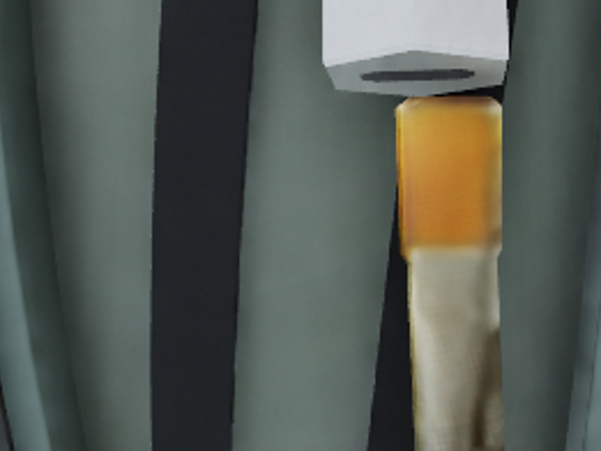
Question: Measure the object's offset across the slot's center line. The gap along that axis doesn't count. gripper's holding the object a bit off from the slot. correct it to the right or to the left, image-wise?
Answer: to the left
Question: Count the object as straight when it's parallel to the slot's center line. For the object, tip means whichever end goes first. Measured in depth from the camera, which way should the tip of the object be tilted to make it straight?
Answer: Away from the camera
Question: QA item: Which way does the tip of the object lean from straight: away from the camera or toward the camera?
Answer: The tip leans 6° toward the camera.
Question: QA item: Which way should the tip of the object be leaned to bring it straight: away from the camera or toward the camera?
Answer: The tip should be leaned 6° away from the camera.
